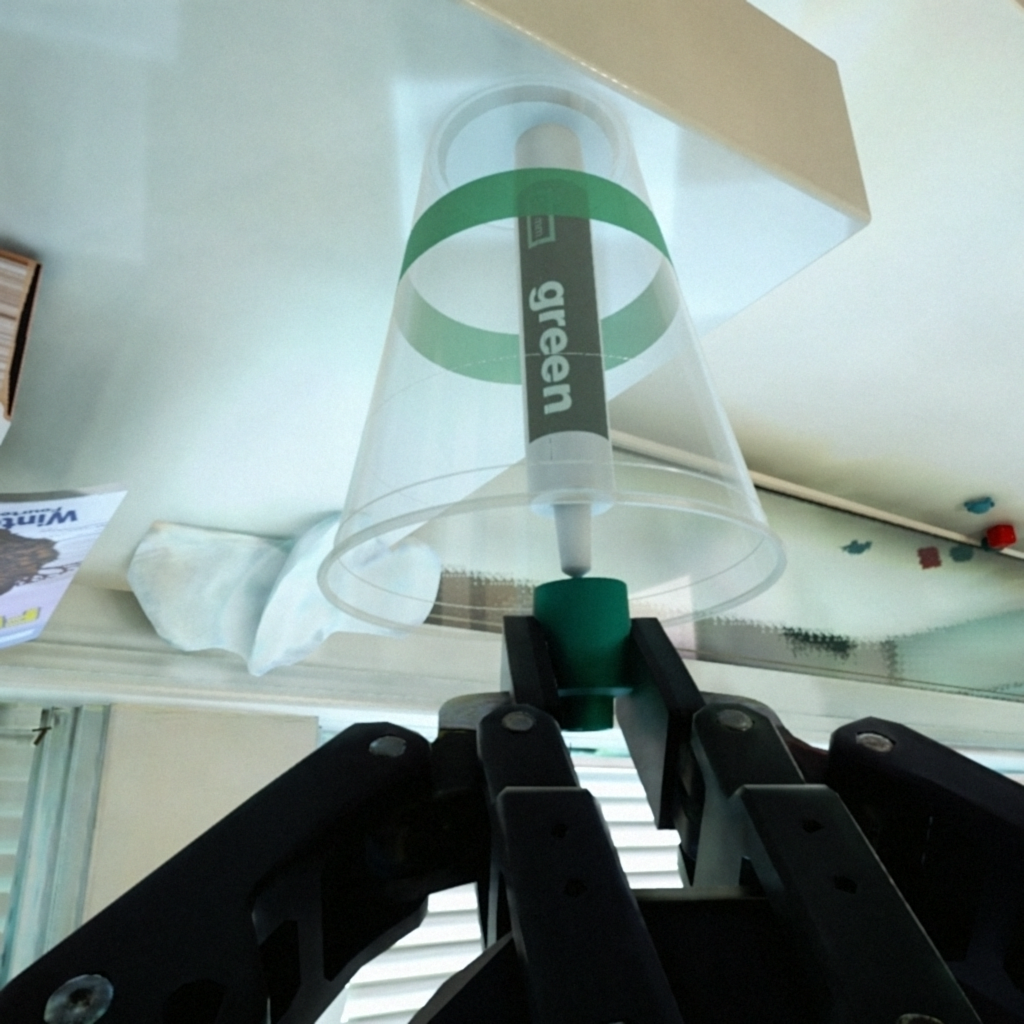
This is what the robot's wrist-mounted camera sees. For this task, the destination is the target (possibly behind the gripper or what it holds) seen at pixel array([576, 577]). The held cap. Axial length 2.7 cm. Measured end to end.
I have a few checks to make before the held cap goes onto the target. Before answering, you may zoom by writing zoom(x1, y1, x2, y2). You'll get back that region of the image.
zoom(480, 490, 730, 740)
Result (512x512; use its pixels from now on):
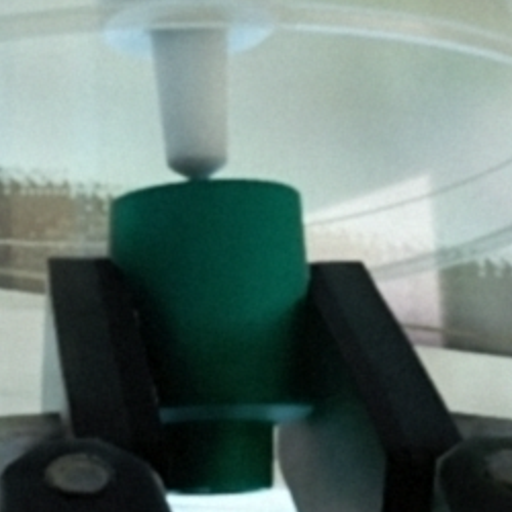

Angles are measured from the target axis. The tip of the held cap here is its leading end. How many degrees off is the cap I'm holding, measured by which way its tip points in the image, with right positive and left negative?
2°

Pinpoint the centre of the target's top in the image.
(198,178)

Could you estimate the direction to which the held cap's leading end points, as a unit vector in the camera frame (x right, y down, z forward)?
[-0.01, -0.95, 0.31]

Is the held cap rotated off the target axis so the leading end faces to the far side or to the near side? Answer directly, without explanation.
Near side

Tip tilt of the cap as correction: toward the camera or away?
As correction, the tip should be tilted 4° away from the camera.

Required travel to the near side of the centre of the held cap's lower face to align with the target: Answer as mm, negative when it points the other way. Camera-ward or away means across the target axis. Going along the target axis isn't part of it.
-1.7

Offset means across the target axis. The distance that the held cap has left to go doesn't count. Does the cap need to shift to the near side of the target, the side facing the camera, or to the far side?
far

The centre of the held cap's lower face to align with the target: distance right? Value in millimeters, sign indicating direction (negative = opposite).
-0.4

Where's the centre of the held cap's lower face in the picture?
(203,196)

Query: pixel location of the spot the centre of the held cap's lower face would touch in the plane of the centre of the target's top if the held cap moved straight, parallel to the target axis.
(202,173)
